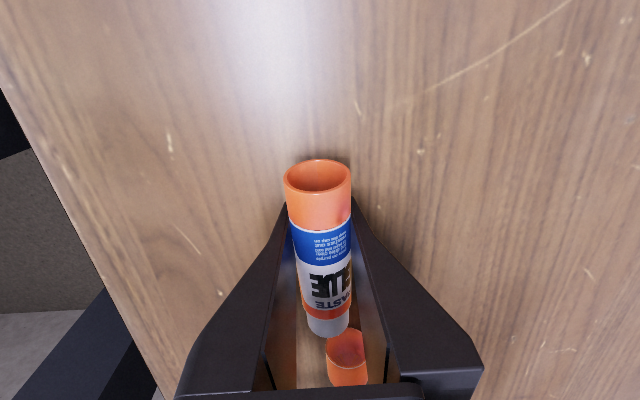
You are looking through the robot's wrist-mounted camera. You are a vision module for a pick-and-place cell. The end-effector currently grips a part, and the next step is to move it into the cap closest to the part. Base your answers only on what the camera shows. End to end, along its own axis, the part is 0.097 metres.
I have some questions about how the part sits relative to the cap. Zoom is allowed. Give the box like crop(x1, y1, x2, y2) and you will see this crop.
crop(200, 120, 460, 380)
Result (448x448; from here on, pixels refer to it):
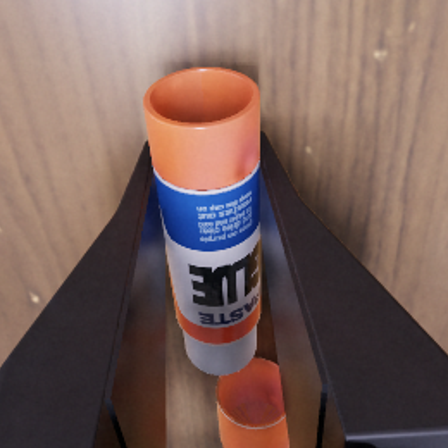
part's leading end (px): (220, 341)
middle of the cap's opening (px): (254, 389)
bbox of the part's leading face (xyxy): [185, 310, 256, 375]
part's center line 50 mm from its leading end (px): (212, 237)
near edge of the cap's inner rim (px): (257, 424)
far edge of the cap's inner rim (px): (251, 359)
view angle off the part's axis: 33°
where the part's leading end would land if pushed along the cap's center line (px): (224, 386)
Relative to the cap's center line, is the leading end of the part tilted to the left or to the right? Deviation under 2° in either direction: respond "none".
none
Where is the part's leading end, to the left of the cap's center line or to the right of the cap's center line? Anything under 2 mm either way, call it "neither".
left
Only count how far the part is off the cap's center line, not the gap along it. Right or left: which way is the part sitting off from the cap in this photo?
left
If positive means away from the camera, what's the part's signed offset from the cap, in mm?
+1.9 mm
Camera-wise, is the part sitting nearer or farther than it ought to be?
farther
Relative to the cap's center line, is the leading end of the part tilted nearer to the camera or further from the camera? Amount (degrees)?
further, 8°
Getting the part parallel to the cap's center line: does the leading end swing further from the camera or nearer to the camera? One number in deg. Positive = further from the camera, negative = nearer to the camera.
-8
